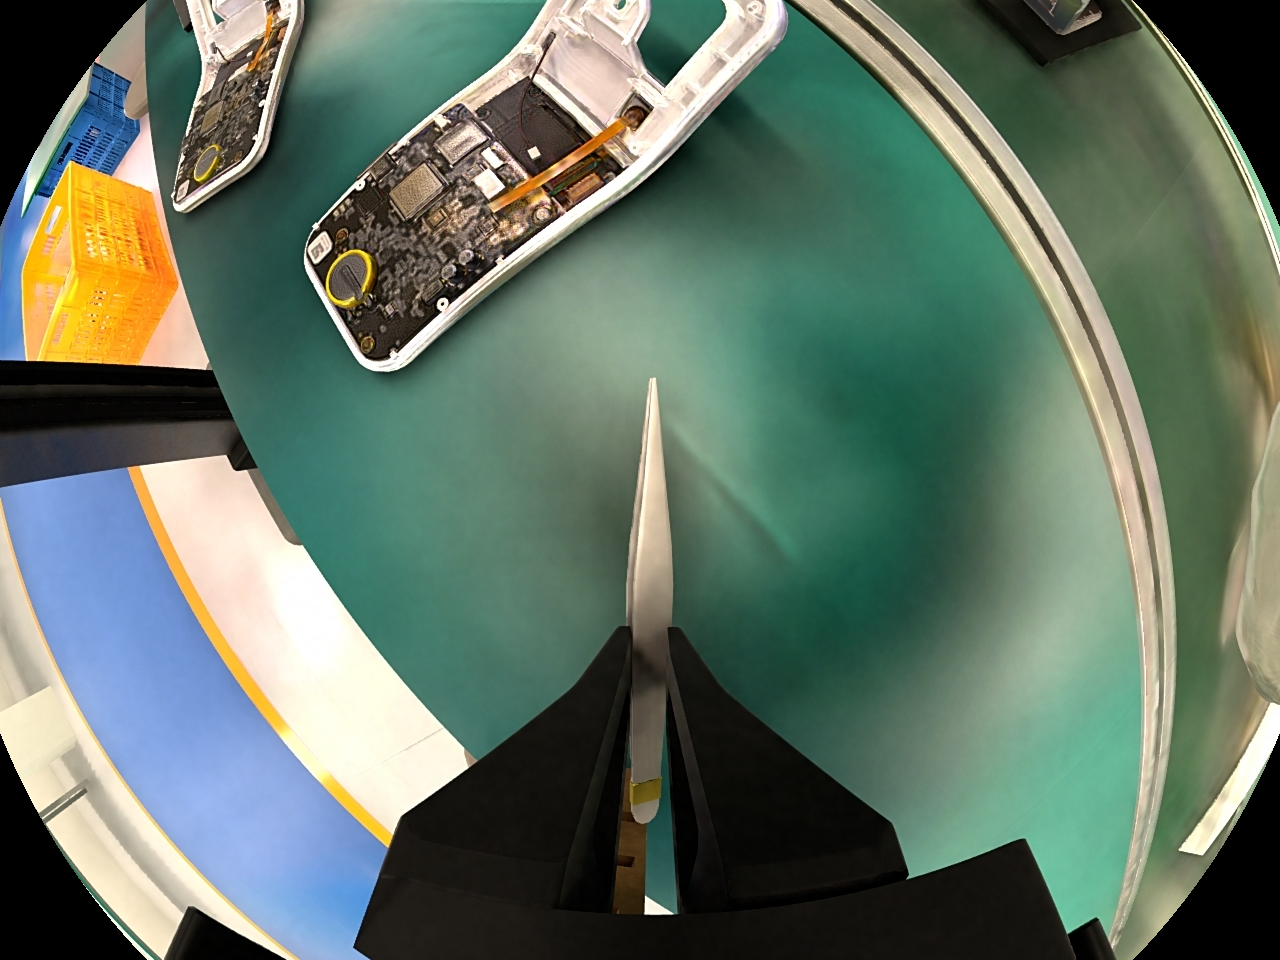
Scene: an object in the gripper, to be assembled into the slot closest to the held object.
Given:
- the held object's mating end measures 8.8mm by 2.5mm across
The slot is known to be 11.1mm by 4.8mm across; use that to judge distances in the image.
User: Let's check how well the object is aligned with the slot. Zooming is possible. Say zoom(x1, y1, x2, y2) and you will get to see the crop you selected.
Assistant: zoom(530, 700, 700, 870)
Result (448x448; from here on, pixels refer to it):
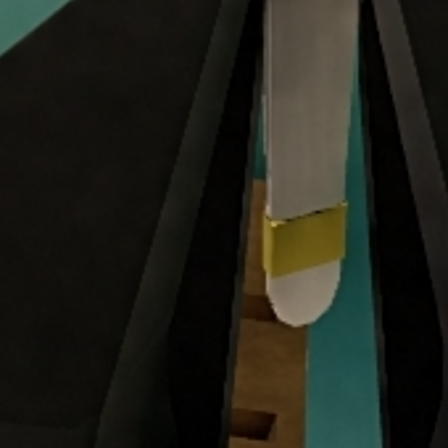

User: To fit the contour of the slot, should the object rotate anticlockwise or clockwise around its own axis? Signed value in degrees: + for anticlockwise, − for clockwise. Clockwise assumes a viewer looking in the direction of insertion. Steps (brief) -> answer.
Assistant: Across its leading end, its midline runs from (280, 324) to (324, 311)
Matched to the slot, that would run from (278, 317) to (326, 318)
So it's rolled about 25° anticlockwise
Answer: -25

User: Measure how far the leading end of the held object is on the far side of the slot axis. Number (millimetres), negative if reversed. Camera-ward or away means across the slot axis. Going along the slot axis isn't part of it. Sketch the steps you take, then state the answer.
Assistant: Leading end at (302, 318), slot at (230, 421)
Gap along the axis ≈ 16.8 mm
Pushed straight in, it lands at (273, 399)
Its miss has a component of 32.8 px further from the camera
Scale that way ≈ 5.94 px/mm
Offset = 32.8 / 5.94 = 5.5 mm
Answer: 5.5

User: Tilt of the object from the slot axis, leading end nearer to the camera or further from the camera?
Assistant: Further

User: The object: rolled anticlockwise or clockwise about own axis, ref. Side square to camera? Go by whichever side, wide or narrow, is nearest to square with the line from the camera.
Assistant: Anticlockwise

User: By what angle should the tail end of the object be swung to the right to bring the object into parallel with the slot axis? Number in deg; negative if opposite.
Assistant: 11

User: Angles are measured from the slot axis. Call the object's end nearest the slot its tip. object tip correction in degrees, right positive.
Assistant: -11

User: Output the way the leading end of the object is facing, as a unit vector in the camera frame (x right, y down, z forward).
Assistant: [0.00, 0.99, 0.14]

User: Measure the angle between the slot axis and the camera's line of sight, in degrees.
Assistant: 38

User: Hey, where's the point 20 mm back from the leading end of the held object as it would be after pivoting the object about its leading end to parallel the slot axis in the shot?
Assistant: (342, 201)
